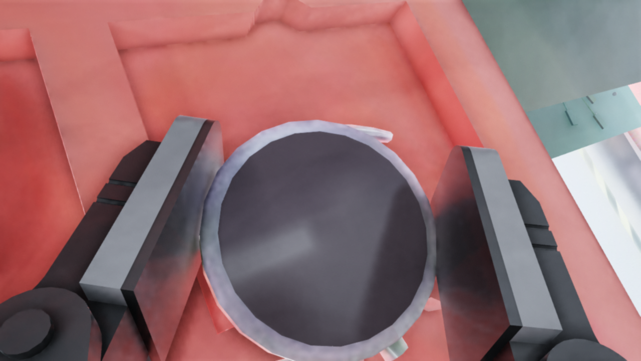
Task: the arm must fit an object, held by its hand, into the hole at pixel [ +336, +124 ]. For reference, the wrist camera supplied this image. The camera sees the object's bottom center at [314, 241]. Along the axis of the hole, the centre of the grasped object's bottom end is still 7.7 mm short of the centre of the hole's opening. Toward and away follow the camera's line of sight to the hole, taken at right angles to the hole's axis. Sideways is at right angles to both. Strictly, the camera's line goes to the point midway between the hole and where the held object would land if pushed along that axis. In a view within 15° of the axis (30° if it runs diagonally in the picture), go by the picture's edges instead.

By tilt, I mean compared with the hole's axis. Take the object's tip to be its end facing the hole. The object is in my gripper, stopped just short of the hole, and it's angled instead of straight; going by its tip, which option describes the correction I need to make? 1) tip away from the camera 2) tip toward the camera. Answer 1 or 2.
2
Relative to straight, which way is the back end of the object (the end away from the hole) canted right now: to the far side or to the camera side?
Camera side
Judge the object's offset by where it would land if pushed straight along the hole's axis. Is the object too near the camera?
Yes
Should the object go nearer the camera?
No
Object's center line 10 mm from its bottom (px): [328, 231]
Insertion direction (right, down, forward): [-0.38, 0.36, 0.85]
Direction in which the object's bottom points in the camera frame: [-0.28, 0.33, 0.90]
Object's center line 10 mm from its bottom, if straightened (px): [334, 228]
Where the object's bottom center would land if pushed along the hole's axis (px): [301, 250]
